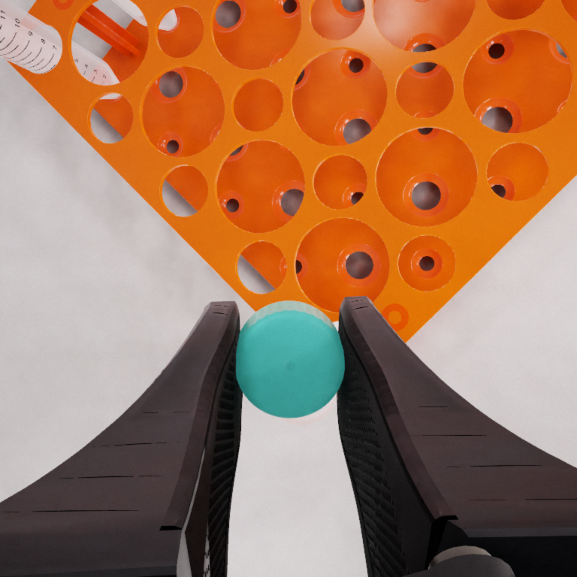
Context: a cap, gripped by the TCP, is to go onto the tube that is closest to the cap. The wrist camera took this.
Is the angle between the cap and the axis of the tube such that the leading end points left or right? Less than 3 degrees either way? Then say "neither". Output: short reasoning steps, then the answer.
Leading end at [289, 353]
10 mm back along its center line: [290, 365]
If it were straight, that would be at [276, 361]
The difference has a component of 13.2 px right
At about 5.32 px/mm, that's 13.2 / 5.32 = 2.5 mm
Its back end leans asin(2.5 / 10) = 14° that way, so its leading end points left
Answer: Left
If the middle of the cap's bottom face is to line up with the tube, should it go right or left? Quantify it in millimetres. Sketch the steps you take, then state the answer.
Leading end at [289, 353], tube at [299, 385]
Gap along the axis ≈ 6.1 mm
Pushed straight on, it lands at [295, 348]
Its miss has a component of 3.6 px left
Scale that way ≈ 4.67 px/mm
Offset = 3.6 / 4.67 = 0.8 mm
Answer: 0.8 mm right
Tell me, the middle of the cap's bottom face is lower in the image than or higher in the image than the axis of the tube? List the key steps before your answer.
Leading end at [289, 353], tube at [299, 385]
Gap along the axis ≈ 6.1 mm
Pushed straight on, it lands at [295, 348]
Its miss has a component of 36.2 px up in the image
Scale that way ≈ 4.74 px/mm
Offset = 36.2 / 4.74 = 7.6 mm
Answer: Higher
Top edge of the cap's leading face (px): [289, 300]
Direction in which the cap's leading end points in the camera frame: [-0.02, -0.11, 0.99]
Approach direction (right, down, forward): [0.23, -0.04, 0.97]
